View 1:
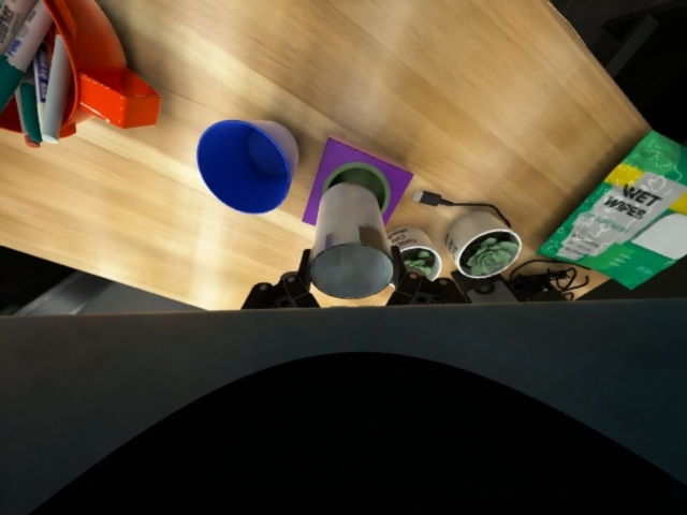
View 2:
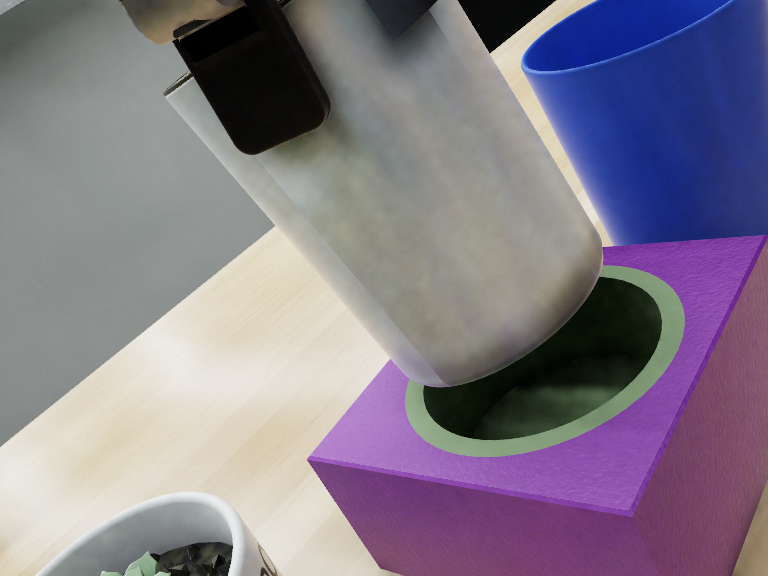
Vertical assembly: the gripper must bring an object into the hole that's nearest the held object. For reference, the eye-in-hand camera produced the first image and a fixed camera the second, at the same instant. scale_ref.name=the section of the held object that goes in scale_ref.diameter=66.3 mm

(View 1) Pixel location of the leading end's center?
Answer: x=348, y=207

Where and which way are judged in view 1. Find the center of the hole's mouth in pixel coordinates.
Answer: x=355, y=198

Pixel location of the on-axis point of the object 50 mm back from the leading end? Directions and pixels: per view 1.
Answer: x=349, y=236

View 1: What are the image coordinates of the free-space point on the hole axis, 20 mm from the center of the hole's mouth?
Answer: x=356, y=205

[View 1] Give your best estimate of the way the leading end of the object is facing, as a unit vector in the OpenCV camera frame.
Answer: [-0.01, -0.72, 0.70]

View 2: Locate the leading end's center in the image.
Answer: x=502, y=308

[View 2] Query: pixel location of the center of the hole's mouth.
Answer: x=536, y=350

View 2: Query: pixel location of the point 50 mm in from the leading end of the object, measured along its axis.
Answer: x=397, y=164

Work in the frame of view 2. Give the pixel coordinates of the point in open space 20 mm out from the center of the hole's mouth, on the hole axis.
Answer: x=508, y=291

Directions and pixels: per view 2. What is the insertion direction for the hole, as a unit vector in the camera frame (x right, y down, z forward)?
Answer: [0.44, 0.80, 0.41]

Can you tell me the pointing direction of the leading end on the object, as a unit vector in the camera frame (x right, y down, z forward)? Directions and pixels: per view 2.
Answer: [0.58, 0.74, 0.34]

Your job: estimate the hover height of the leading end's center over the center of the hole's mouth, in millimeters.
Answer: 11 mm

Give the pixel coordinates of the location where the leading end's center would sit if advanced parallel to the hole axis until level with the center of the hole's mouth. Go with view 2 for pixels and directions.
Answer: x=516, y=337

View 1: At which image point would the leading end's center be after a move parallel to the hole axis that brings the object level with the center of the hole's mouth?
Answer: x=348, y=203

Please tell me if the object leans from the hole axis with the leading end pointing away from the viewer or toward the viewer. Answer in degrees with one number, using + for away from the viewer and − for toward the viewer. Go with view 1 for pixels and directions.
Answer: -10

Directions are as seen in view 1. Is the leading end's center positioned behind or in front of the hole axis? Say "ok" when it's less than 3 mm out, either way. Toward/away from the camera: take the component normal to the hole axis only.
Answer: Behind

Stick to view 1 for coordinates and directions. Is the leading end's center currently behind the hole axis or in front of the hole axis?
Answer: Behind
